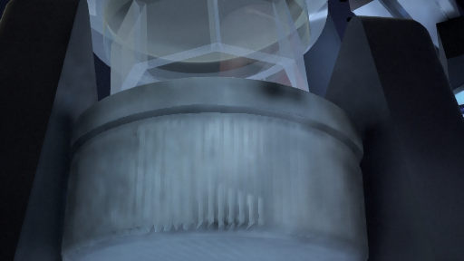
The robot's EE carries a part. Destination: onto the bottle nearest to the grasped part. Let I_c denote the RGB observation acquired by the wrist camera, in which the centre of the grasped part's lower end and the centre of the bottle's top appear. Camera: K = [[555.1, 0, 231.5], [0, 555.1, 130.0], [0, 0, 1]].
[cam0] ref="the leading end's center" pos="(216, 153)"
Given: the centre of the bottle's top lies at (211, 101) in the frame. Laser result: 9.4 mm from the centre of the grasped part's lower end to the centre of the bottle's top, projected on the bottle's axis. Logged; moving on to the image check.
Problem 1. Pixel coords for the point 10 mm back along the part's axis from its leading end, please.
(215, 252)
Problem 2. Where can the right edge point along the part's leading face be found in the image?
(359, 151)
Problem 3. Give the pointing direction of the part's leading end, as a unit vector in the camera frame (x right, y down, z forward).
[-0.01, -0.89, 0.46]
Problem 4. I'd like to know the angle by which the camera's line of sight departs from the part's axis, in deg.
65 degrees
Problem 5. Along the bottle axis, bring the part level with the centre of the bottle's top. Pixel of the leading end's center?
(210, 73)
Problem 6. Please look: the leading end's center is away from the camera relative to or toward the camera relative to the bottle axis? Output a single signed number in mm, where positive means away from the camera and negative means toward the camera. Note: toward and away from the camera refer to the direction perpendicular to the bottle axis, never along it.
-6.2
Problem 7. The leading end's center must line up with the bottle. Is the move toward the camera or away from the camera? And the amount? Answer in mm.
away, 6.2 mm
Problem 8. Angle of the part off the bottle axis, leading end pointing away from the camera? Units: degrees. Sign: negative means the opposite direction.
1
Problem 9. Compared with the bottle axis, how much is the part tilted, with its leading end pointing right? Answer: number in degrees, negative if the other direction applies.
4
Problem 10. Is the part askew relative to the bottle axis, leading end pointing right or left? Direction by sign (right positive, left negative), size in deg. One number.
4
